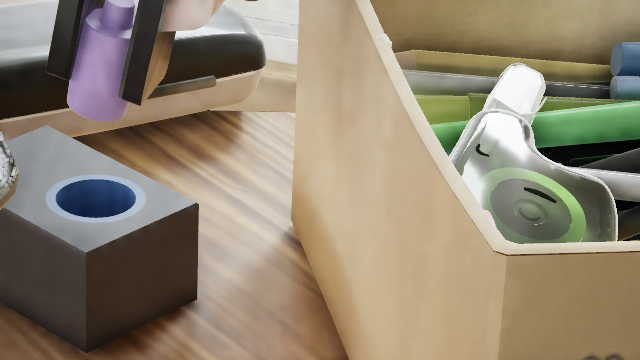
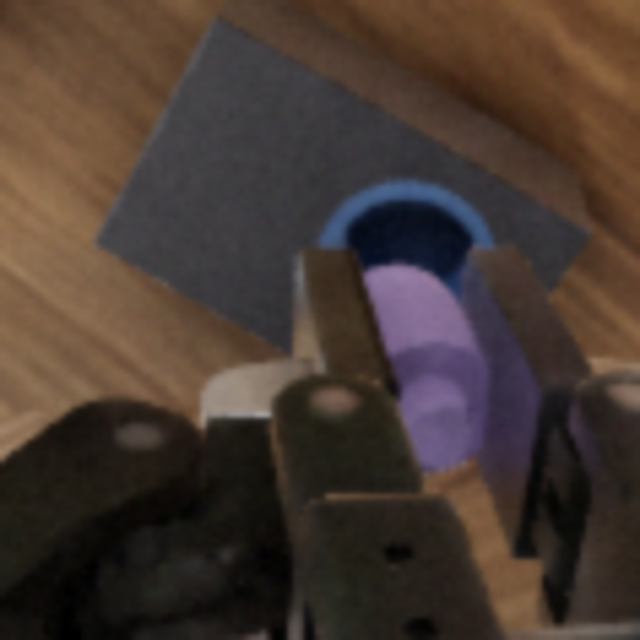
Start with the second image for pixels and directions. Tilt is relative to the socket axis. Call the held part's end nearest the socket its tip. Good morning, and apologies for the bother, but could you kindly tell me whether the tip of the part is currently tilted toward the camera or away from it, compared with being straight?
Away

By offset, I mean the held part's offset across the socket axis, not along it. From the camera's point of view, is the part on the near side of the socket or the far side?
The near side.

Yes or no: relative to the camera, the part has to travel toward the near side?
No

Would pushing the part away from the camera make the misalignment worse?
No

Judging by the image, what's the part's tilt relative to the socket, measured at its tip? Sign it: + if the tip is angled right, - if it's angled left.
-12°

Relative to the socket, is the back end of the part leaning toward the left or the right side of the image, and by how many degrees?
Toward the right side, 12 degrees

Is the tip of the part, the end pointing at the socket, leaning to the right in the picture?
No

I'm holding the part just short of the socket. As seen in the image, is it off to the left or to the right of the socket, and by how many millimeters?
To the left, 1.0 mm
